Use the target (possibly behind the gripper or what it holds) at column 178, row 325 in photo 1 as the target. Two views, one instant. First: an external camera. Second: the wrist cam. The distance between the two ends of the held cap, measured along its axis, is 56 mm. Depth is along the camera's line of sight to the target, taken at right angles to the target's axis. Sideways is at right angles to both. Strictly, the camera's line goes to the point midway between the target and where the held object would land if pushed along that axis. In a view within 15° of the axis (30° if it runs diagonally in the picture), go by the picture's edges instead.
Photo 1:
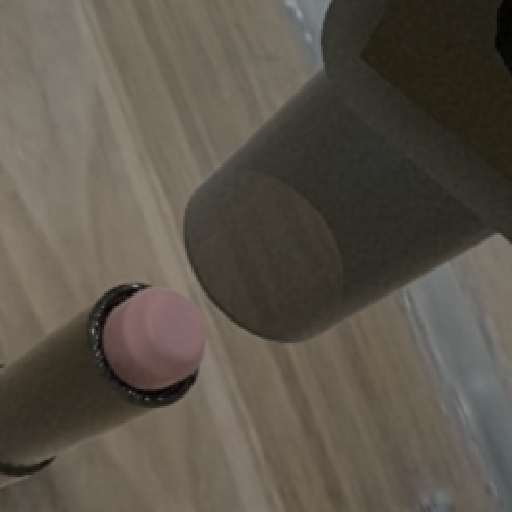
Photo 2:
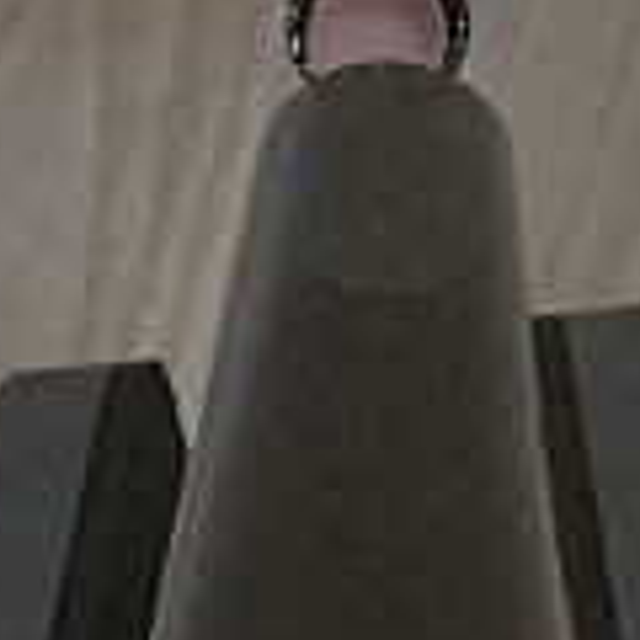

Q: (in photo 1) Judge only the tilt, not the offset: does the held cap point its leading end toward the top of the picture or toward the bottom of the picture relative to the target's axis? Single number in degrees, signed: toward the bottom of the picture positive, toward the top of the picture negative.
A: 4
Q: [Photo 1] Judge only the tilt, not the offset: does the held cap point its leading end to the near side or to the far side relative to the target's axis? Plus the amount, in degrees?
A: Far side, 1°
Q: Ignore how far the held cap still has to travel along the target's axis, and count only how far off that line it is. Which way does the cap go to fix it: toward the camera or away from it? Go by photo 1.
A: Away from the camera, 1.8 mm.
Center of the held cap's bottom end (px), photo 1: (267, 253)
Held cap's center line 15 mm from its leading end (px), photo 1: (376, 171)
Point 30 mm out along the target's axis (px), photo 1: (368, 215)
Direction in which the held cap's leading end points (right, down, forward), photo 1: [-0.38, 0.34, 0.86]
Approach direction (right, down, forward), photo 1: [-0.42, 0.28, 0.86]
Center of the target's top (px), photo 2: (374, 58)
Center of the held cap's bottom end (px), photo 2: (386, 182)
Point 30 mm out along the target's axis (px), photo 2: (354, 227)
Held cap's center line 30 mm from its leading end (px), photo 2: (371, 476)
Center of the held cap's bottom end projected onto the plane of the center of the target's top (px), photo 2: (394, 79)
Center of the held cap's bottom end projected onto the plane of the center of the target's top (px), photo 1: (159, 318)
